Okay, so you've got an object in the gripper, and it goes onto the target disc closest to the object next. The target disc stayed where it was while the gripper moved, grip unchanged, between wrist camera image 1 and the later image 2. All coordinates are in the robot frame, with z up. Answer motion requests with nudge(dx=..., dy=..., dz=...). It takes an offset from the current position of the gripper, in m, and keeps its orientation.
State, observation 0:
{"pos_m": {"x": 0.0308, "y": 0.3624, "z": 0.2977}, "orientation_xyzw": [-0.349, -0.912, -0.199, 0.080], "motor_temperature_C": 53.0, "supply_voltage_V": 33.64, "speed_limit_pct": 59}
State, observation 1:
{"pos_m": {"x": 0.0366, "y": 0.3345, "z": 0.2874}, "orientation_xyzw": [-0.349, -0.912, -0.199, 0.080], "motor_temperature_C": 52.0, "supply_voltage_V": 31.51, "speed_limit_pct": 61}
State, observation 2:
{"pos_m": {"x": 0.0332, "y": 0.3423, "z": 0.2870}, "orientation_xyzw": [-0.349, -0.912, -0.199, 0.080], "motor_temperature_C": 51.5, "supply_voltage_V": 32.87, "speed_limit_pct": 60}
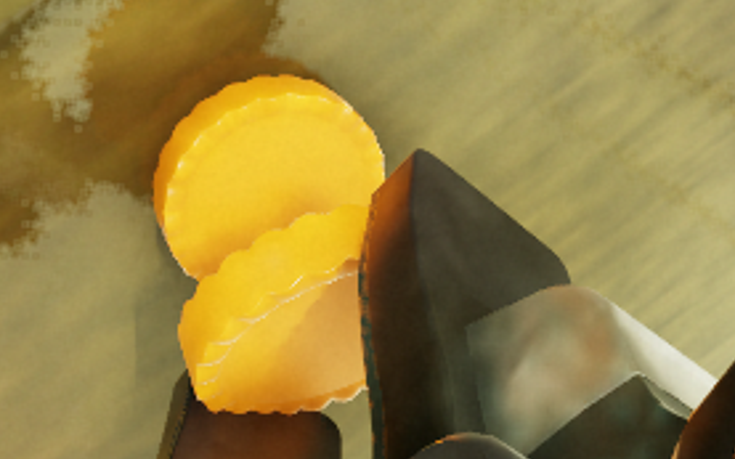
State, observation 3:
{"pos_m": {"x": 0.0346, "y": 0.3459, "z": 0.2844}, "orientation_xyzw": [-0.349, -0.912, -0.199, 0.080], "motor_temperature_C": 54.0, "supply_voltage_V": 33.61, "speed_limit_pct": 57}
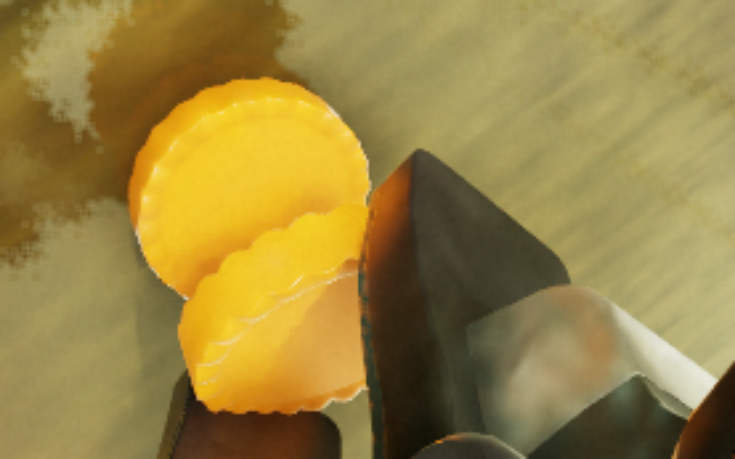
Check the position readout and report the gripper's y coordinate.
0.3459 m

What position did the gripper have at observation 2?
{"x": 0.0332, "y": 0.3423, "z": 0.2870}

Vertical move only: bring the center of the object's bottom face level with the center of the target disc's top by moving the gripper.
nudge(dx=0.0000, dy=0.0000, dz=-0.0206)

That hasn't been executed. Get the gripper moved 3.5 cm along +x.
nudge(dx=0.0350, dy=0.0000, dz=0.0000)
